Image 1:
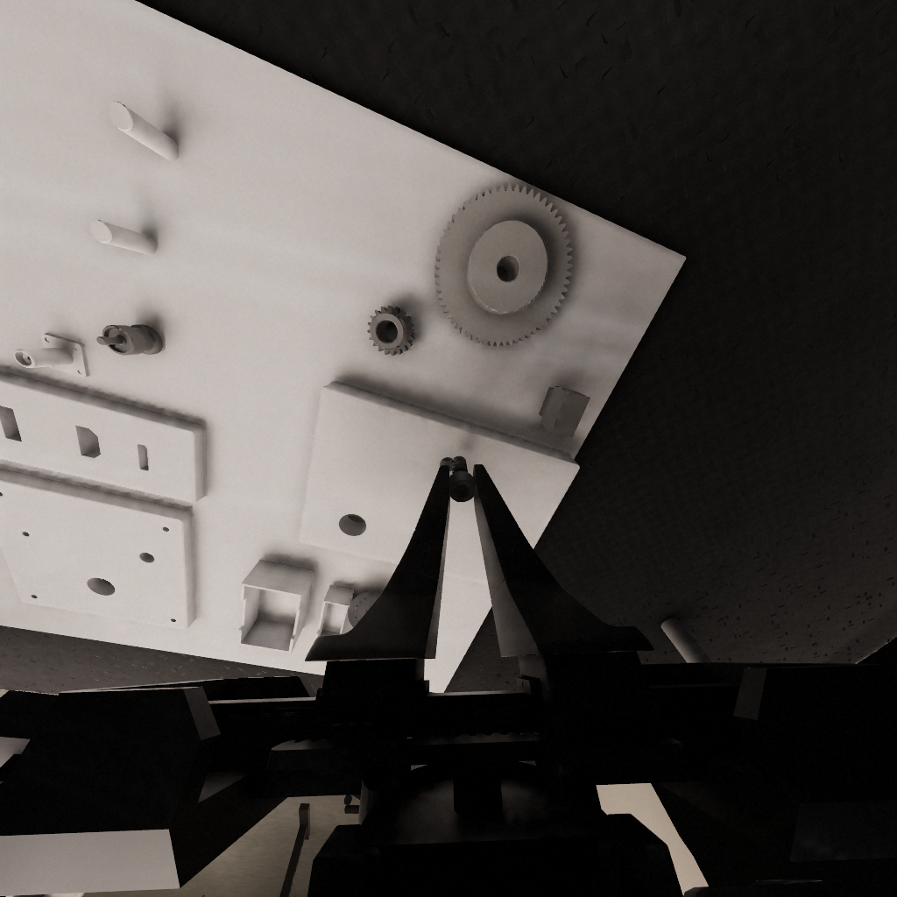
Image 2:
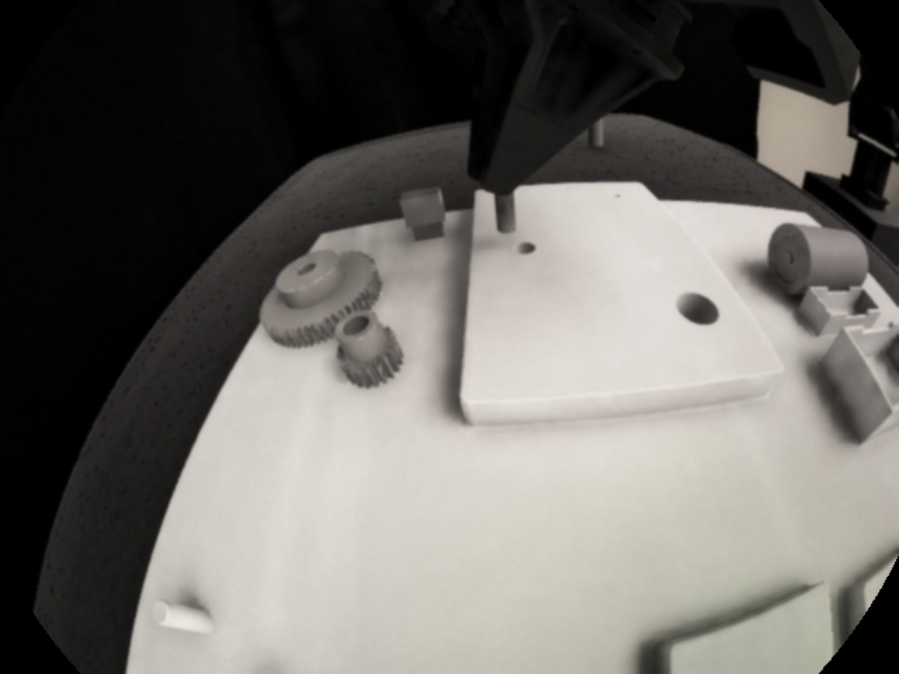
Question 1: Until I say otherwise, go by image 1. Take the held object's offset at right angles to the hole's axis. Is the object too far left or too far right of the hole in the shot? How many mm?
Right, 6 mm
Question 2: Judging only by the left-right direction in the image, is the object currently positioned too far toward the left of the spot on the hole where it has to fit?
No
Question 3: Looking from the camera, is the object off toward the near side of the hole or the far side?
Near side
